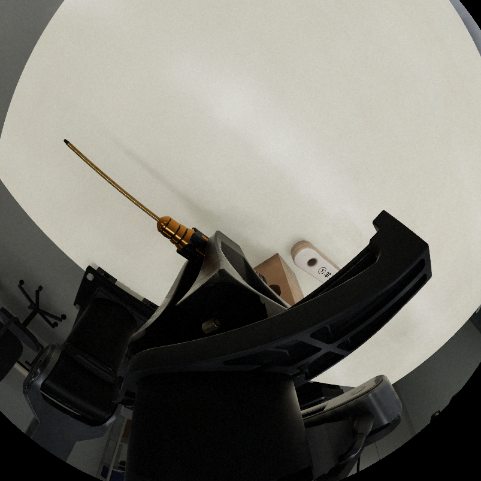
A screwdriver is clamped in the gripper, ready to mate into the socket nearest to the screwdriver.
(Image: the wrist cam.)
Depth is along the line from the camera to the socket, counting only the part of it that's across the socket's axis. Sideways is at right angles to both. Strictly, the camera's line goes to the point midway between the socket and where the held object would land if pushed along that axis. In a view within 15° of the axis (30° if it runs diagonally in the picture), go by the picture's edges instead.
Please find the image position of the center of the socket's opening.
(269, 295)
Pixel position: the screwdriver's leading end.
(257, 287)
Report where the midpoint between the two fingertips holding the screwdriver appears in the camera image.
(213, 255)
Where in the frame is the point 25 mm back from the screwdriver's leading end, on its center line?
(233, 272)
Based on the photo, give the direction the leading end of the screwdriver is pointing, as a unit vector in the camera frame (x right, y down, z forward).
[0.74, 0.62, 0.26]
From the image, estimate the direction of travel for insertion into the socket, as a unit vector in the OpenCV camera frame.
[0.63, 0.75, 0.22]
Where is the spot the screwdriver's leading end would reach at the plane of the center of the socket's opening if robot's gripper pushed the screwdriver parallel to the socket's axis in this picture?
(276, 306)
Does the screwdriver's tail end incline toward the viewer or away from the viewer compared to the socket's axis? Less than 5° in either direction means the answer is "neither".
neither
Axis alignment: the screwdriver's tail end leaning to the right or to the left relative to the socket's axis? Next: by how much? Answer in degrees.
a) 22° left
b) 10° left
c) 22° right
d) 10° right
b
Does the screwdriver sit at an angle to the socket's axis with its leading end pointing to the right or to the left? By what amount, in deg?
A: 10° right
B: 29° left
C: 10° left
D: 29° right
A
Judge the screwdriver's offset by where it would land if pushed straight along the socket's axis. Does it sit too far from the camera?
No.
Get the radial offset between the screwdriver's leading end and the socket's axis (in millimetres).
17
